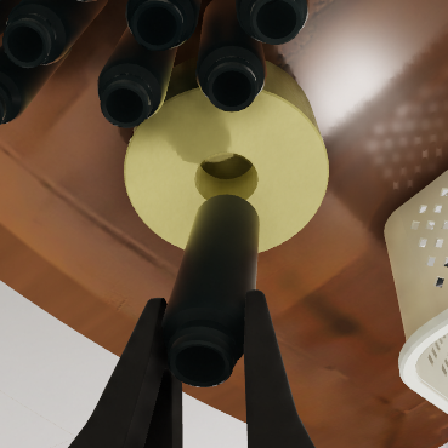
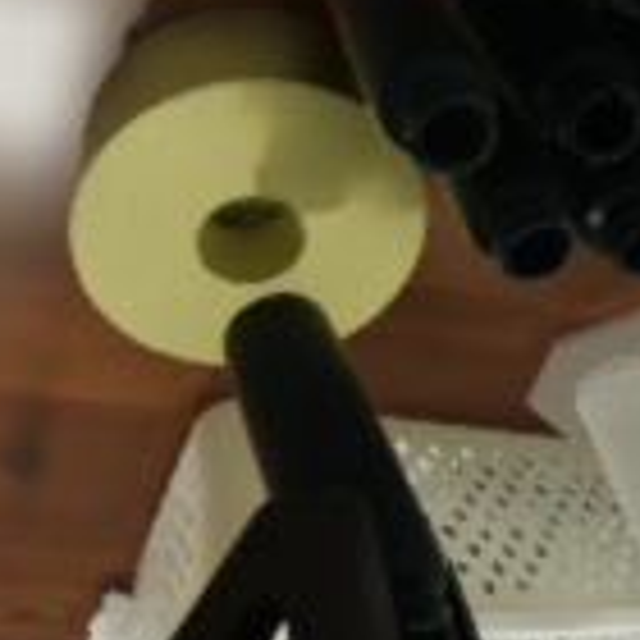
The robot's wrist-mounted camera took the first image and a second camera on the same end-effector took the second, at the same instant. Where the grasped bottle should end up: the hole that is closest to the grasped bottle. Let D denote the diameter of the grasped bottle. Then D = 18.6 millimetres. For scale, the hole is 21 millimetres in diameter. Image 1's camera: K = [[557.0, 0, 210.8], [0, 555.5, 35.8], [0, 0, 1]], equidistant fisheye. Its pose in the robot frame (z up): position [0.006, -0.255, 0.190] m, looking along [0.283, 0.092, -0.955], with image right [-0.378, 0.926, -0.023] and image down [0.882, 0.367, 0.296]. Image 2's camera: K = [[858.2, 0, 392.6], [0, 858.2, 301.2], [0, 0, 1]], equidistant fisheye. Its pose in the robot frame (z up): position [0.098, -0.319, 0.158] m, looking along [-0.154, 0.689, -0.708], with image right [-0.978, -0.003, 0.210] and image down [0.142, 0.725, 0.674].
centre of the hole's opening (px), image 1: (226, 179)
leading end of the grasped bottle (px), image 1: (227, 222)
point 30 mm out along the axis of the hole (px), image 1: (226, 234)
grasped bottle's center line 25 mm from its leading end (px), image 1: (219, 265)
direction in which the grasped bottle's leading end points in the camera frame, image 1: [0.11, -0.13, 0.99]
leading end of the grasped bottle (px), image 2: (276, 337)
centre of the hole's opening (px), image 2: (251, 242)
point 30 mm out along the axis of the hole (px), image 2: (267, 356)
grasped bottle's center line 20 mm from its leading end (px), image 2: (306, 415)
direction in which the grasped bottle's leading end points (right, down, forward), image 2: [-0.33, -0.54, 0.77]
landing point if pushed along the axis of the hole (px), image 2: (260, 238)
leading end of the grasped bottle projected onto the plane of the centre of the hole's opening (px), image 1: (227, 174)
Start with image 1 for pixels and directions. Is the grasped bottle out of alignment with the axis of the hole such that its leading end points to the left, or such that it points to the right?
right
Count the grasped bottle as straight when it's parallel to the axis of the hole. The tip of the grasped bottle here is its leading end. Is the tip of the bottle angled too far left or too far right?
Too far right
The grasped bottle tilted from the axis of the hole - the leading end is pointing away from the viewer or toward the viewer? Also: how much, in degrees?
10° away
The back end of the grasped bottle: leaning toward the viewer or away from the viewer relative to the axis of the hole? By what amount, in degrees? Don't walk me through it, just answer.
10° toward
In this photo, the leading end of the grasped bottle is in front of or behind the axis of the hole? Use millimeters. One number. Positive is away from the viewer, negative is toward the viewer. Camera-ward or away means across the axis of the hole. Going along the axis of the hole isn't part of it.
-2.0
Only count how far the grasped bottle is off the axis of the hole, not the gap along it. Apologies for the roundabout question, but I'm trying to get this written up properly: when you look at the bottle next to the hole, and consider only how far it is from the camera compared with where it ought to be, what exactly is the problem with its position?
It's too close to the camera
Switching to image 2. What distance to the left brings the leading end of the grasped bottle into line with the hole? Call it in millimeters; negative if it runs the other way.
1.9
